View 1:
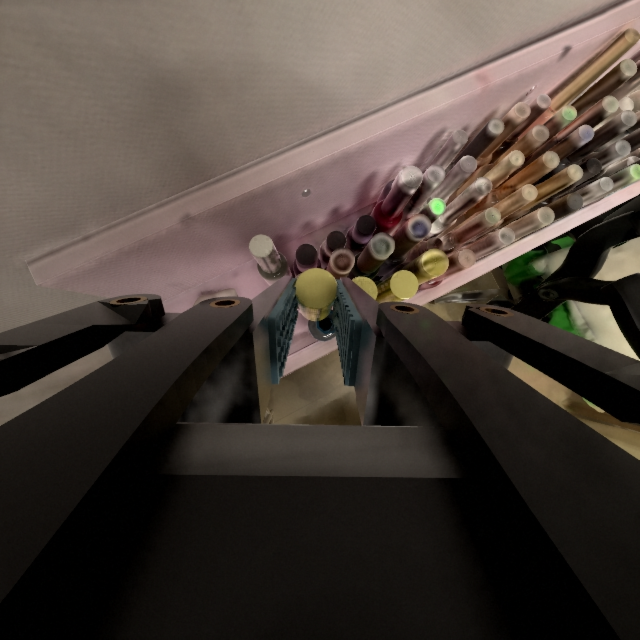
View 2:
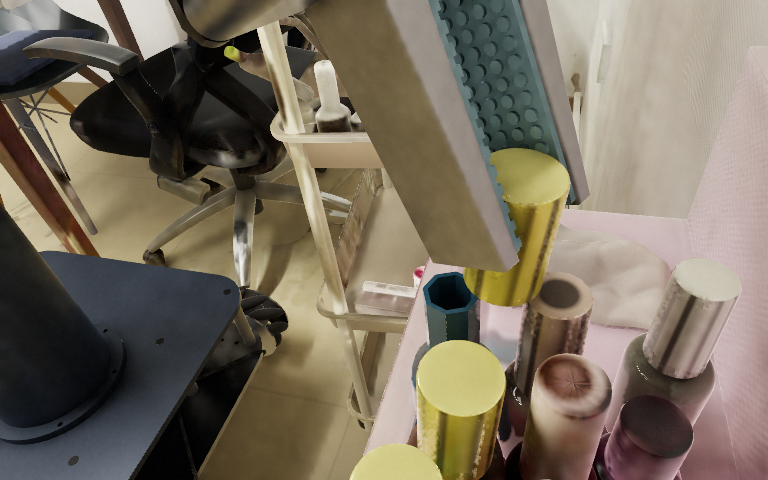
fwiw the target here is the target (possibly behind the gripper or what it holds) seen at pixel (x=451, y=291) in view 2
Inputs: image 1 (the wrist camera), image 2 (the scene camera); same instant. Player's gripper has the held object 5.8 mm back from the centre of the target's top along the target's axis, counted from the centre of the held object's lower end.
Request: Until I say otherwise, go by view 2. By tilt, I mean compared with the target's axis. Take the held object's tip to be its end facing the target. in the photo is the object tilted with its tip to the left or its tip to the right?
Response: left
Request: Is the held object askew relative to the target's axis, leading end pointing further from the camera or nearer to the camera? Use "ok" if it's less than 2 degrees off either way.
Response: further
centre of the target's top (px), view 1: [328, 322]
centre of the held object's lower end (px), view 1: [315, 305]
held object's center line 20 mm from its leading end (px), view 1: [315, 296]
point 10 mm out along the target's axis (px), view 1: [329, 321]
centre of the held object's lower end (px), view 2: [502, 276]
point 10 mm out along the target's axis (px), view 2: [450, 266]
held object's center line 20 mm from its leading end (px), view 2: [512, 223]
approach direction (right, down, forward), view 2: [0.11, 0.74, 0.66]
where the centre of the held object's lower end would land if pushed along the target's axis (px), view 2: [501, 291]
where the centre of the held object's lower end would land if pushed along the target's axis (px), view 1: [315, 306]
